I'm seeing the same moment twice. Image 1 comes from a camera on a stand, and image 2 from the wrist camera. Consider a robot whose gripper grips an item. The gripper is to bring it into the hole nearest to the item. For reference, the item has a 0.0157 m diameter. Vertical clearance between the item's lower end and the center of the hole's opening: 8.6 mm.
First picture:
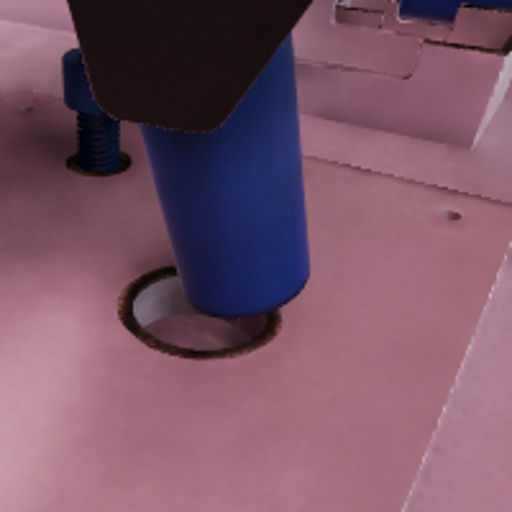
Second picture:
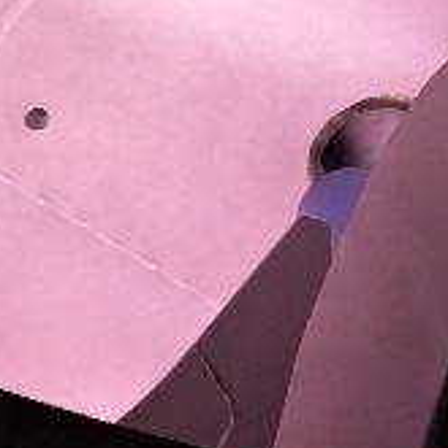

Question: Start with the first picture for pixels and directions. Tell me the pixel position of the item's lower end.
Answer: (244, 277)

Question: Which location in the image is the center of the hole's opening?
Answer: (199, 307)

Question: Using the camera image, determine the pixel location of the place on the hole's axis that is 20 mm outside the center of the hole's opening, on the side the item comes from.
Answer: (215, 171)

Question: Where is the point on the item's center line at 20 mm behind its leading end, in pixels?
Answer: (219, 131)

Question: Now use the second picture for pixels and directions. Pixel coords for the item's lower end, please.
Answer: (350, 221)

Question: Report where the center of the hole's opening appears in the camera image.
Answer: (382, 163)

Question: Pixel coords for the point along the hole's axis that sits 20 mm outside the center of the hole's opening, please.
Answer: (407, 244)

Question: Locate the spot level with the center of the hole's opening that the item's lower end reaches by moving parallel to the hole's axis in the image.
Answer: (342, 187)

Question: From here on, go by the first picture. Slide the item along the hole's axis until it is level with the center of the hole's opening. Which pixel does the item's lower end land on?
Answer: (235, 331)

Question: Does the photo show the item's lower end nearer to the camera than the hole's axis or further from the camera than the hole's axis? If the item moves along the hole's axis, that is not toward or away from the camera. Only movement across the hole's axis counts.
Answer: nearer

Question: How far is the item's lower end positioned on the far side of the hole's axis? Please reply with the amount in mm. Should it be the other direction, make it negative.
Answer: -4.4

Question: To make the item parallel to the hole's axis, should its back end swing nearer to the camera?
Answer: no

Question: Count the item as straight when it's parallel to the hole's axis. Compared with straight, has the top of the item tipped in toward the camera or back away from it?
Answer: It has tipped 9 degrees in toward the camera.

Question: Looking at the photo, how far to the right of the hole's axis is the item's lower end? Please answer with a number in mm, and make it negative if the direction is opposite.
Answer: 5.2

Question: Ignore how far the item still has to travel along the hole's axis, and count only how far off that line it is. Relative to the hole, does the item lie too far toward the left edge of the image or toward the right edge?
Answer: It lies too far toward the right edge.

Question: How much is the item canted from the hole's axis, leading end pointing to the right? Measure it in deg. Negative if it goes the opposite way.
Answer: 14

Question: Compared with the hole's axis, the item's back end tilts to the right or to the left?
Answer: left

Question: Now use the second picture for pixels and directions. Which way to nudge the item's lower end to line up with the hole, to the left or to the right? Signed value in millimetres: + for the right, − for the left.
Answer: 6.5

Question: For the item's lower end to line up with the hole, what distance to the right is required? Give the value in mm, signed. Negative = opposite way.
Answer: 6.5
